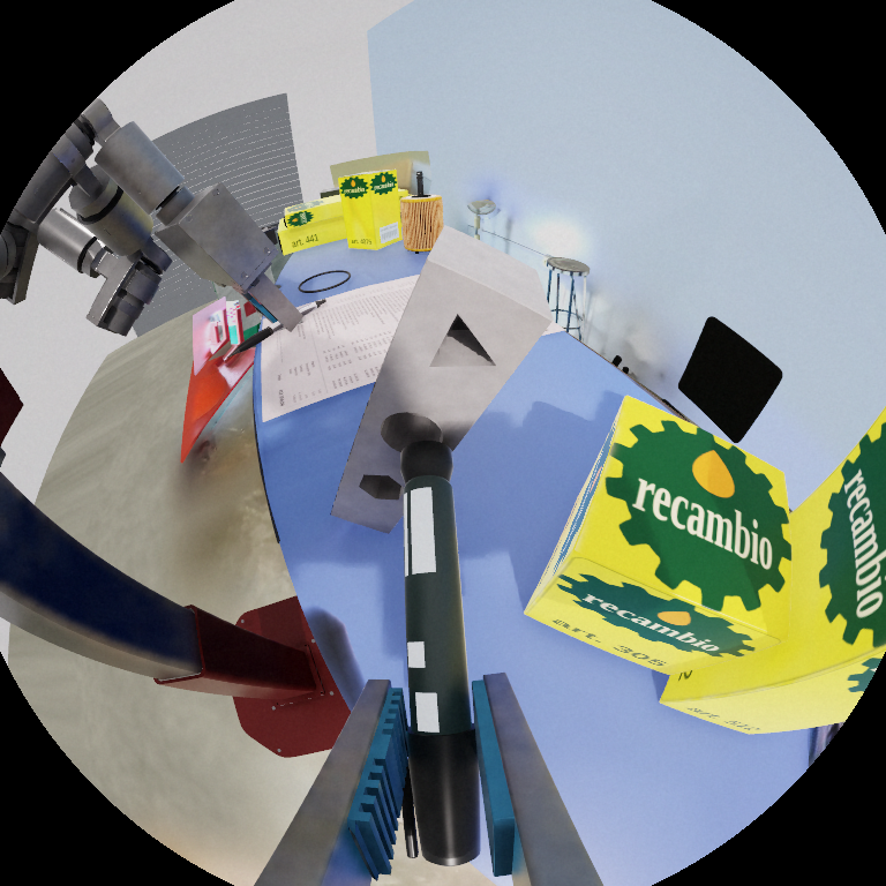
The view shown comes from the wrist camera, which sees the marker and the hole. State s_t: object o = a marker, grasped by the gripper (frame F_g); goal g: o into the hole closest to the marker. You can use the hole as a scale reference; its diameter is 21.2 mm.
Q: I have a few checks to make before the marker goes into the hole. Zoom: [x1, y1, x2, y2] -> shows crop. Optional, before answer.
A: [280, 350, 610, 680]
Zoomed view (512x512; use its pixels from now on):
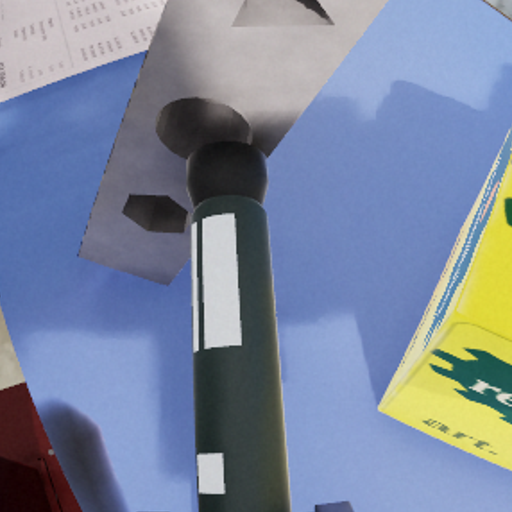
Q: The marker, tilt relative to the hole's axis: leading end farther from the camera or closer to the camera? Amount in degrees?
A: 4° closer
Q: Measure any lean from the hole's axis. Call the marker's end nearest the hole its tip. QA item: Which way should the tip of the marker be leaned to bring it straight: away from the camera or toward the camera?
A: The tip should be leaned 4° away from the camera.
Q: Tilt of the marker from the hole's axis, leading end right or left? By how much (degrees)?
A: 11° left
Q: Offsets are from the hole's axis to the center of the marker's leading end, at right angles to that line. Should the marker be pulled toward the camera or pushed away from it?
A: pulled
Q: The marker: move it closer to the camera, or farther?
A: Closer
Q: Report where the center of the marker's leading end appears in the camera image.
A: x=226, y=156
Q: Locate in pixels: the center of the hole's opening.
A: x=203, y=133
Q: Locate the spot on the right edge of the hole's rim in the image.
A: x=251, y=143
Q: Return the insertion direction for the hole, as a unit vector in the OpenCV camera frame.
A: [0.11, -0.75, 0.65]
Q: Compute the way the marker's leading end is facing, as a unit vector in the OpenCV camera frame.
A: [-0.06, -0.82, 0.56]
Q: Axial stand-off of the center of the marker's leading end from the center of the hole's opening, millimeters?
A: 1 mm
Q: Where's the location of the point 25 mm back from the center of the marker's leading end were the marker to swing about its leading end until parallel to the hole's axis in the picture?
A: x=207, y=255
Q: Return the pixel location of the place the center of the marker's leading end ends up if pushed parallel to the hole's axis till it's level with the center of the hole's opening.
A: x=227, y=151
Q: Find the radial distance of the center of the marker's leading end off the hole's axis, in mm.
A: 8
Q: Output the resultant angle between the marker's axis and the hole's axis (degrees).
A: 12
